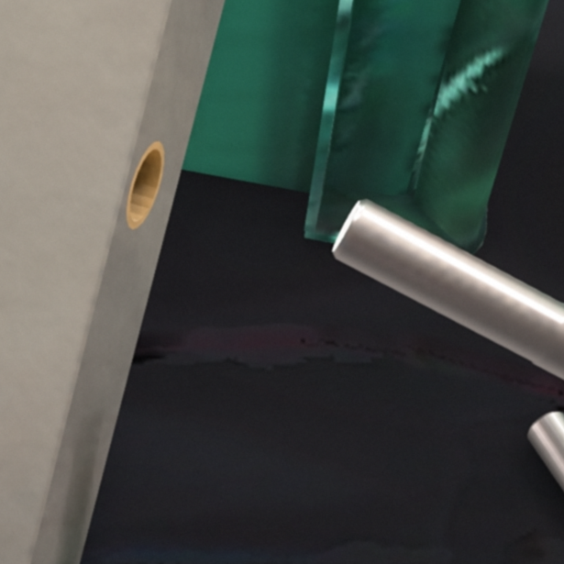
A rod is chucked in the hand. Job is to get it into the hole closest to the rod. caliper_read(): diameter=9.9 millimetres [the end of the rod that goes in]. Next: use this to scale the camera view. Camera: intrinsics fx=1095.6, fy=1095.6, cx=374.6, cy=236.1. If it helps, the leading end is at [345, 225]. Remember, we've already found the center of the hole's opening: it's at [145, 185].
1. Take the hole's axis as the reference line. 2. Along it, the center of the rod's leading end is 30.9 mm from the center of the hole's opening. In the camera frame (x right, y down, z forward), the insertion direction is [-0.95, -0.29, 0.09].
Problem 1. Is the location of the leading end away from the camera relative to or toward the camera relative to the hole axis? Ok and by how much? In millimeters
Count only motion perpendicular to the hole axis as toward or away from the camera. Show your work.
Leading end at [345, 225], hole at [145, 185]
Gap along the axis ≈ 30.9 mm
Pushed straight in, it lands at [150, 166]
Its miss has a component of 1.1 px toward the camera
Scale that way ≈ 2.0 px/mm
Offset = 1.1 / 2.0 = 0.6 mm
=> toward, 0.6 mm
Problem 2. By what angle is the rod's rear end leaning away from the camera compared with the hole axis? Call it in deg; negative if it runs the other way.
12
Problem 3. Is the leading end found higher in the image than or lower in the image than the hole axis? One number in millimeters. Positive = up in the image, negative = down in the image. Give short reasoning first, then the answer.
Leading end at [345, 225], hole at [145, 185]
Gap along the axis ≈ 30.9 mm
Pushed straight in, it lands at [150, 166]
Its miss has a component of 19.2 px up in the image
Scale that way ≈ 6.62 px/mm
Offset = 19.2 / 6.62 = 2.9 mm
=> 2.9
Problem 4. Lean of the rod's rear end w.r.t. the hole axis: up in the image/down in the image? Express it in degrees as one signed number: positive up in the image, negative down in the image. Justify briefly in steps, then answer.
Leading end at [345, 225]
30 mm back along its center line: [519, 318]
If it were straight, that would be at [541, 285]
The difference has a component of 38.0 px down in the image
At about 6.73 px/mm, that's 38.0 / 6.73 = 5.6 mm
Its rear end leans asin(5.6 / 30) = 11° that way, so its leading end points up in the image
=> -11
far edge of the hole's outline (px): [156, 188]
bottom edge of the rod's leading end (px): [329, 255]
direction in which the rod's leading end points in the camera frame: [-0.88, -0.46, -0.12]
